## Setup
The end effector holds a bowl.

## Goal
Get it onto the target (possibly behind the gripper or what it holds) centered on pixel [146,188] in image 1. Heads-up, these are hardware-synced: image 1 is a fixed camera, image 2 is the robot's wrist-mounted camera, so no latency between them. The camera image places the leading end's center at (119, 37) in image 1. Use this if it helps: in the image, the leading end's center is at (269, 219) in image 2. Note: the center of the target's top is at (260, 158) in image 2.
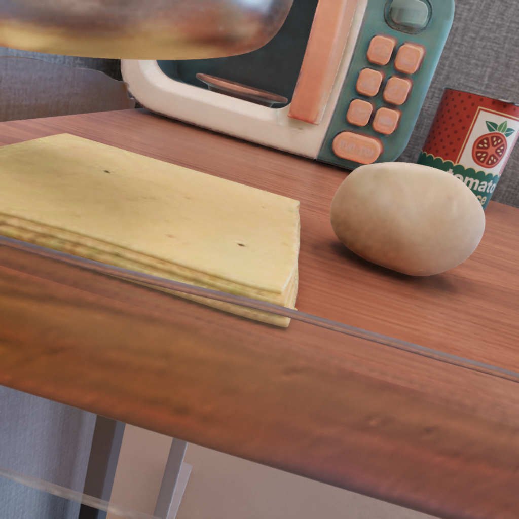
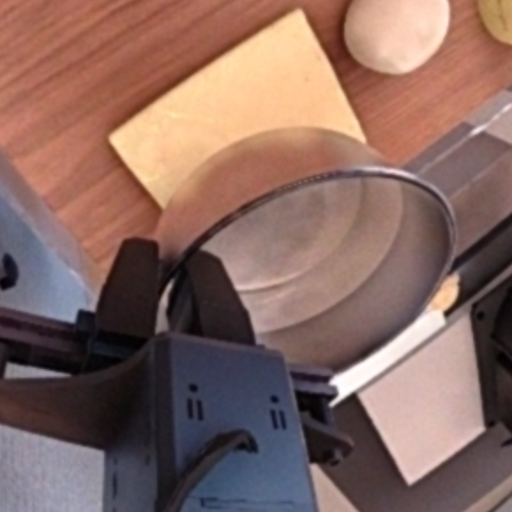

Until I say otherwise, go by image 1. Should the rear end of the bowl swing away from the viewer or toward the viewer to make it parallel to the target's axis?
away

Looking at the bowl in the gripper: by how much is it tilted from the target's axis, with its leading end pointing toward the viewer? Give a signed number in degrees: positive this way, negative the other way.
-7.8

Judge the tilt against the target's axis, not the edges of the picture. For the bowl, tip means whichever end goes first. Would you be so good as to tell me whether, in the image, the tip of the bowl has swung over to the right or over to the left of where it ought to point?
It has swung 12.1° over to the right.

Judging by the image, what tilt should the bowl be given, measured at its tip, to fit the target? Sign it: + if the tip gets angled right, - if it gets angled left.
-12.1°

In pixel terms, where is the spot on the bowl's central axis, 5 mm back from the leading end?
(118, 18)

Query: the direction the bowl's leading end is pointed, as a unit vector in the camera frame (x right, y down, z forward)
[-0.08, 0.85, 0.52]

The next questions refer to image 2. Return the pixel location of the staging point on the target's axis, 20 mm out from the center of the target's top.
(276, 173)

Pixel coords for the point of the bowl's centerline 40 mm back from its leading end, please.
(304, 290)

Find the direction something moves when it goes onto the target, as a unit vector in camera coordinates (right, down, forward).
[-0.24, -0.43, 0.87]

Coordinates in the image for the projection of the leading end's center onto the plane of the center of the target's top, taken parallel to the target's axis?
(234, 179)

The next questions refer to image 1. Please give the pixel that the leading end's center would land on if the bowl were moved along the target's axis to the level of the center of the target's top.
(98, 176)

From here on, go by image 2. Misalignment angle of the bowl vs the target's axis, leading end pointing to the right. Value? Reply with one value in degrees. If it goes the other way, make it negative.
1.7

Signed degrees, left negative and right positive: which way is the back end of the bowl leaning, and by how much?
-1.7°
